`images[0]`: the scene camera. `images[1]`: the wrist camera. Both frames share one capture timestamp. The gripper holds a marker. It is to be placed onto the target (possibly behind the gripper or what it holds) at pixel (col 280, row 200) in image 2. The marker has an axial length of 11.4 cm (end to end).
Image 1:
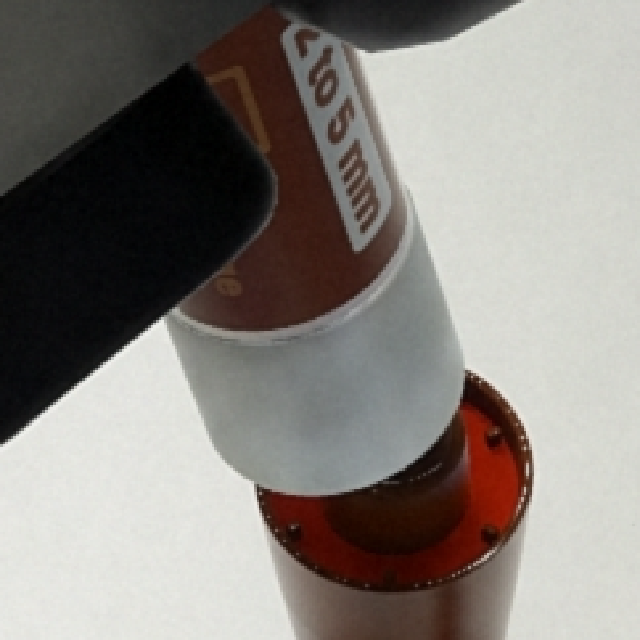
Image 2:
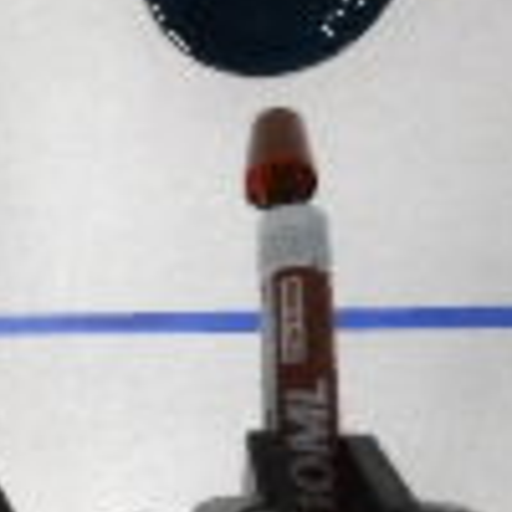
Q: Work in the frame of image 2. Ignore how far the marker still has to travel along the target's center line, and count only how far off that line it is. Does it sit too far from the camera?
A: Yes.
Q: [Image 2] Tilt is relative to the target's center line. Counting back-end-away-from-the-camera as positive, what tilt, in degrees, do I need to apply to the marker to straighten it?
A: -14 degrees
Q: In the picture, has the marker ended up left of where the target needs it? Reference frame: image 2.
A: No
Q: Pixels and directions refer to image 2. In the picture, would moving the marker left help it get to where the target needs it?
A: Yes
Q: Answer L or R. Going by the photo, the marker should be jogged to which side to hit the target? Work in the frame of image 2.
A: L
